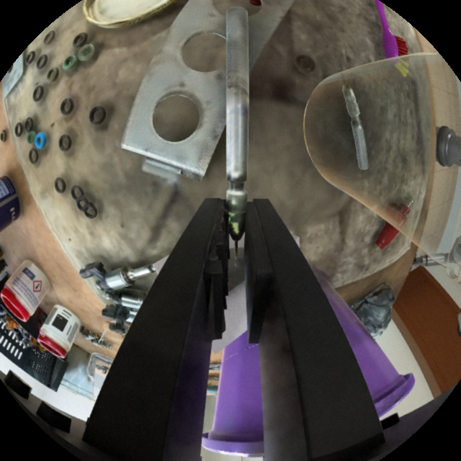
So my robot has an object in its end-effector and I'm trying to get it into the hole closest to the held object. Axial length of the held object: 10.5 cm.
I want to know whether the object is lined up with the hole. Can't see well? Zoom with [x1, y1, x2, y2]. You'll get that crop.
[190, 200, 290, 300]
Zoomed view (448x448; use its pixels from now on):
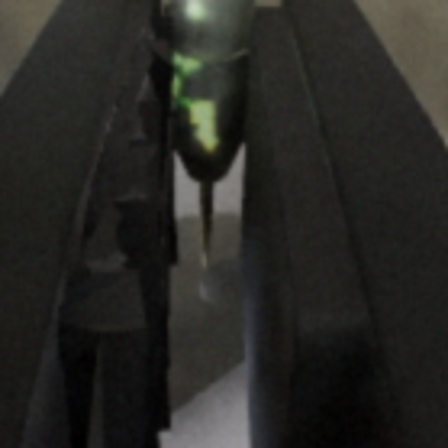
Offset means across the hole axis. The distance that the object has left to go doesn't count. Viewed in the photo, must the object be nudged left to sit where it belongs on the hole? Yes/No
No
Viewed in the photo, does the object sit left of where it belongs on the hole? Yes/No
Yes
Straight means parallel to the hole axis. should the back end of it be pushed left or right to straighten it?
left
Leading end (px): (205, 270)
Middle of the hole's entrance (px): (236, 281)
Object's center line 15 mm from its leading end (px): (207, 144)
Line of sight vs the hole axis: 50 degrees
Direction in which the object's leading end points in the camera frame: [0.00, 0.86, 0.50]
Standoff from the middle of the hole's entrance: 3 mm
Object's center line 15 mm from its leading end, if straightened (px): (173, 148)
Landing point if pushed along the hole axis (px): (211, 291)
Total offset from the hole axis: 3 mm
